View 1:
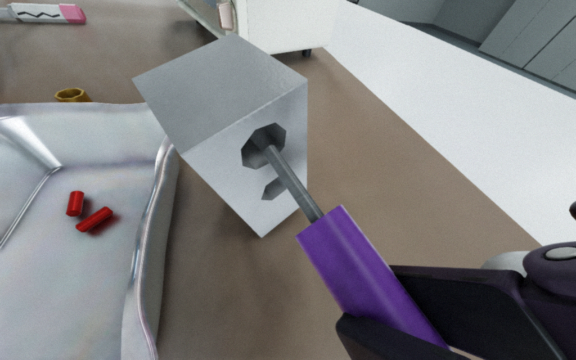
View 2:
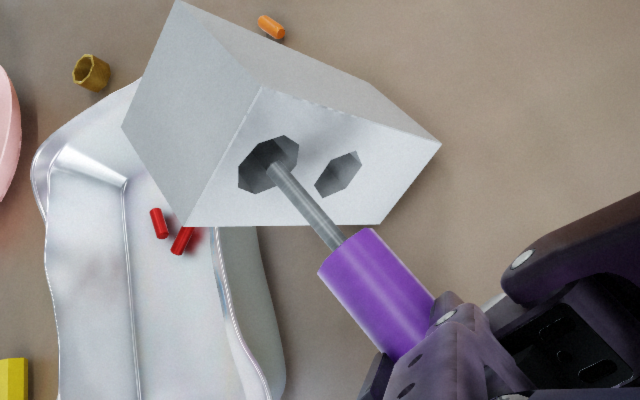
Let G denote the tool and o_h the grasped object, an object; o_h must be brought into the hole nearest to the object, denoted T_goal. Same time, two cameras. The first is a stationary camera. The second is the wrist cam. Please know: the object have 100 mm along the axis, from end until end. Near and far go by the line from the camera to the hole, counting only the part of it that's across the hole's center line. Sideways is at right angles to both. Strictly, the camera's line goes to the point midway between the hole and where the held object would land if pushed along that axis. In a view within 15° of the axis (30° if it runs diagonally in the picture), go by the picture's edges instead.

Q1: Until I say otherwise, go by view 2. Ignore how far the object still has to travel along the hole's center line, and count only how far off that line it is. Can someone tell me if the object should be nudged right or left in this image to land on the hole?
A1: It should be nudged left.

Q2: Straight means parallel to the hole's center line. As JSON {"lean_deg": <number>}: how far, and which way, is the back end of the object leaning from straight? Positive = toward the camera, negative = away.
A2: {"lean_deg": -12}
